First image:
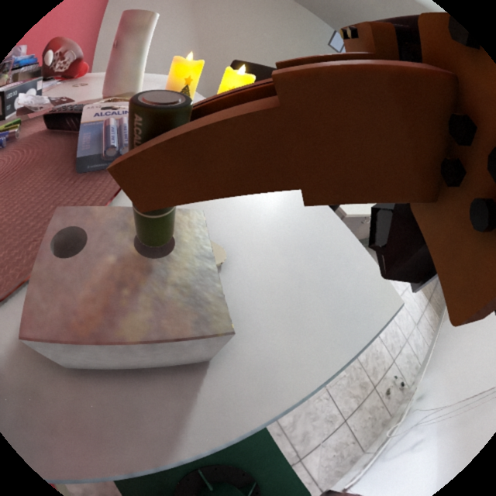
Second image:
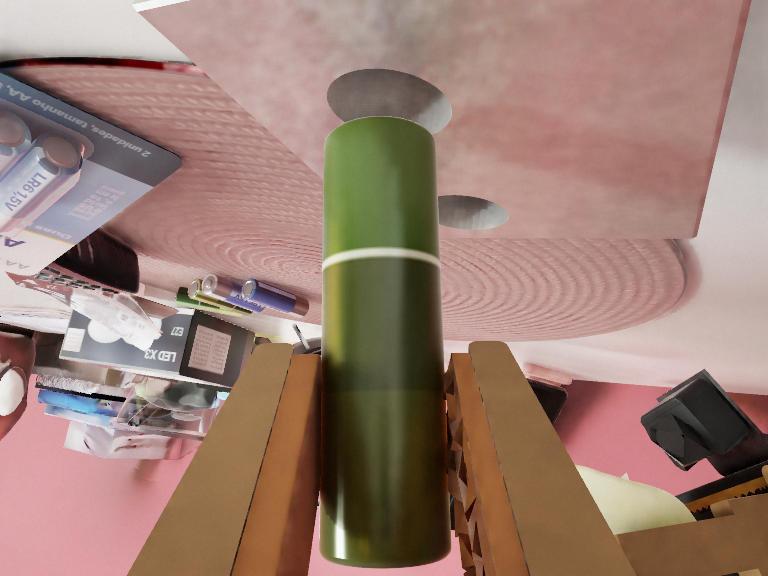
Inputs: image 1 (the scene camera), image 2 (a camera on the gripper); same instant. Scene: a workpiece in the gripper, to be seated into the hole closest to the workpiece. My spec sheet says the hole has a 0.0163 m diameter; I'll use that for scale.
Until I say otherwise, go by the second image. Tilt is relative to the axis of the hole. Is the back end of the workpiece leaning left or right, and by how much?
Right, 9°
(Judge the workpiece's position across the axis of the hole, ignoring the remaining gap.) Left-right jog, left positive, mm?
-0.7 mm
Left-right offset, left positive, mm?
0.7 mm
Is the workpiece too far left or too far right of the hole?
left
